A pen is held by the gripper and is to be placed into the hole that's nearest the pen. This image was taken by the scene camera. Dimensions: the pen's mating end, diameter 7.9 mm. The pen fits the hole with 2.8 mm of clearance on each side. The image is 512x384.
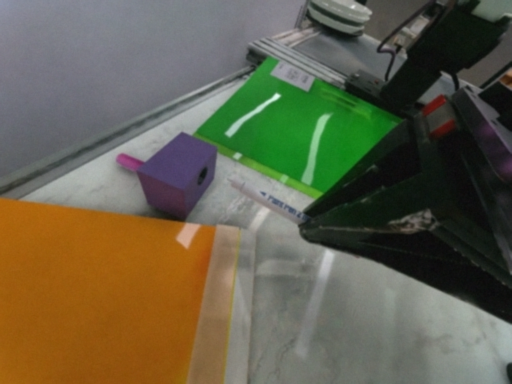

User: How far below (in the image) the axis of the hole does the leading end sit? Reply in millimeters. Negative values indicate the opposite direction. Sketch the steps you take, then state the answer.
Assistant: Leading end at [227, 177], hole at [202, 176]
Gap along the axis ≈ 18.8 mm
Pushed straight in, it lands at [203, 167]
Its miss has a component of 7.8 px up in the image
Scale that way ≈ 1.34 px/mm
Offset = 7.8 / 1.34 = 5.8 mm
=> -5.8
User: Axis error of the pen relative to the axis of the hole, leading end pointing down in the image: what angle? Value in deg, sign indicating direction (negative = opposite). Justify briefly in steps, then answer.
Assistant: Leading end at [227, 177]
50 mm back along its center line: [287, 211]
If it were straight, that would be at [290, 204]
The difference has a component of 7.3 px down in the image
At about 1.39 px/mm, that's 7.3 / 1.39 = 5.3 mm
Its back end leans asin(5.3 / 50) = 6° that way, so its leading end points up in the image
=> -6
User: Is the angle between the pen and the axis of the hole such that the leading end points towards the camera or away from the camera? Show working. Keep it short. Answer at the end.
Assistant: If it were straight, the pen would be seen about 80° from end-on
It's seen about 76° from end-on
Its back end leans 80 - 76 = 4° towards the camera, so its leading end points away from the camera
=> away
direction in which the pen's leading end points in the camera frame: [-0.87, -0.48, 0.06]
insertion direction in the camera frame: [-0.92, -0.39, 0.00]
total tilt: 7°
